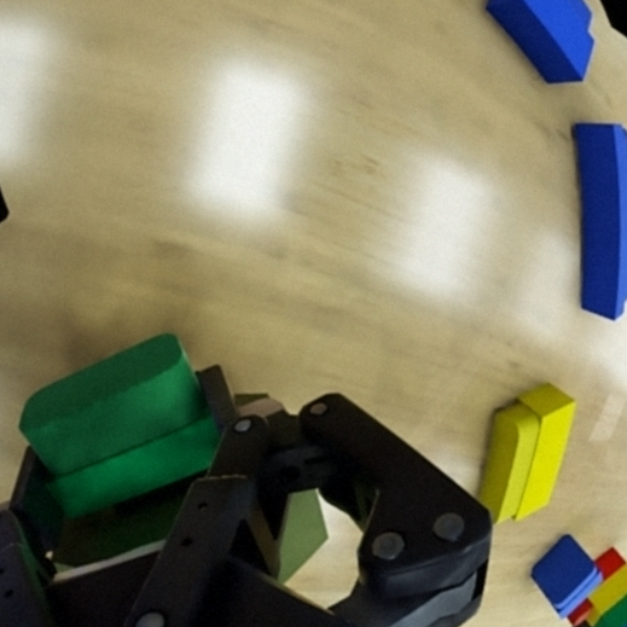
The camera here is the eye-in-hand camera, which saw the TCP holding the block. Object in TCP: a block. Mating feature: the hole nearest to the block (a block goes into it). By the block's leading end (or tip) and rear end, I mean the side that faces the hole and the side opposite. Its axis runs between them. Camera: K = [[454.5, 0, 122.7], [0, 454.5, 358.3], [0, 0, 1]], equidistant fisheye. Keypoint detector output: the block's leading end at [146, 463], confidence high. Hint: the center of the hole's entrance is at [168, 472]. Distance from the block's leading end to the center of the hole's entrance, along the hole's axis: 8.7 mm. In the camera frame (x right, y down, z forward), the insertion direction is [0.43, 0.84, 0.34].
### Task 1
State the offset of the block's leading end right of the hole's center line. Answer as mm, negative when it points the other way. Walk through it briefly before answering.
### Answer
Leading end at [146, 463], hole at [168, 472]
Gap along the axis ≈ 8.7 mm
Pushed straight in, it lands at [155, 479]
Its miss has a component of 14.7 px left
Scale that way ≈ 2.63 px/mm
Offset = 14.7 / 2.63 = 5.6 mm
Answer: -5.6
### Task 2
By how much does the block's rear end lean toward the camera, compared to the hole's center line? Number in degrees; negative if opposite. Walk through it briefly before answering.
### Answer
If it were straight, the block would be seen about 57° from end-on
It's seen about 53° from end-on
Its rear end leans 57 - 53 = 4° toward the camera, so its leading end points away from the camera
Answer: 4
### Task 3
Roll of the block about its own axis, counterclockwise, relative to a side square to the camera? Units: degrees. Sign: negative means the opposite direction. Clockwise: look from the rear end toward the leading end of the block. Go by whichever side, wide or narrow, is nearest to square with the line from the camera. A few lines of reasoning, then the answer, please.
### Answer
Across its leading end, its midline runs from [71, 491] to [225, 430]
Square to the camera, that would run from [73, 505] to [217, 418]
So it's rolled about 16° clockwise
Answer: -16
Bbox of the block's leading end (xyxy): [69, 407, 235, 520]
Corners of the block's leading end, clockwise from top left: [74, 466], [216, 407], [235, 456], [69, 520]
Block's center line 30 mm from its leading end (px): [109, 401]
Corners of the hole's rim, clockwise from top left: [95, 475], [239, 419], [258, 467], [89, 528]
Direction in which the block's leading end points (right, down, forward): [0.44, 0.80, 0.40]
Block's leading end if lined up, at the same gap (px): [159, 456]
